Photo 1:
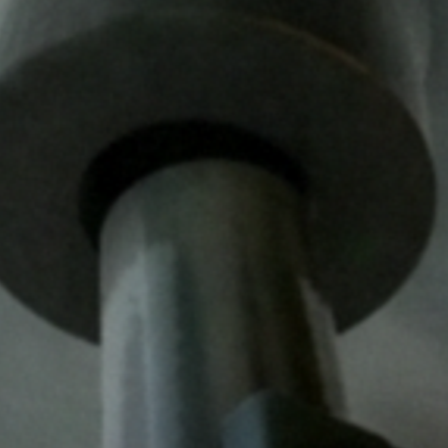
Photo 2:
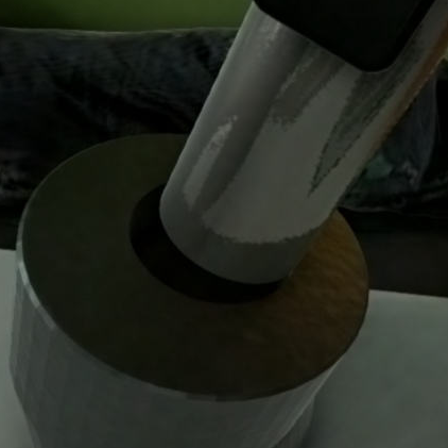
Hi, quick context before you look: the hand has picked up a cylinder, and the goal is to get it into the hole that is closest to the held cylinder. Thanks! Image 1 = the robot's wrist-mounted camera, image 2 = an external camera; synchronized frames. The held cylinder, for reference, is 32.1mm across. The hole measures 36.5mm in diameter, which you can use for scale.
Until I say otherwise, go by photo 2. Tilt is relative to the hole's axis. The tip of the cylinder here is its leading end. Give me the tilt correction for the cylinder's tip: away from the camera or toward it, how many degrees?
Away from the camera, 4°

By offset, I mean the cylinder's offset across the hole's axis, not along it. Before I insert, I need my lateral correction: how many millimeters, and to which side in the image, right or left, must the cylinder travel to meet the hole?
2 mm, left

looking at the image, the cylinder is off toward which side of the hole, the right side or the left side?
the right side

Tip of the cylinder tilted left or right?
Left

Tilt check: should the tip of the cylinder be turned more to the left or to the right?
right
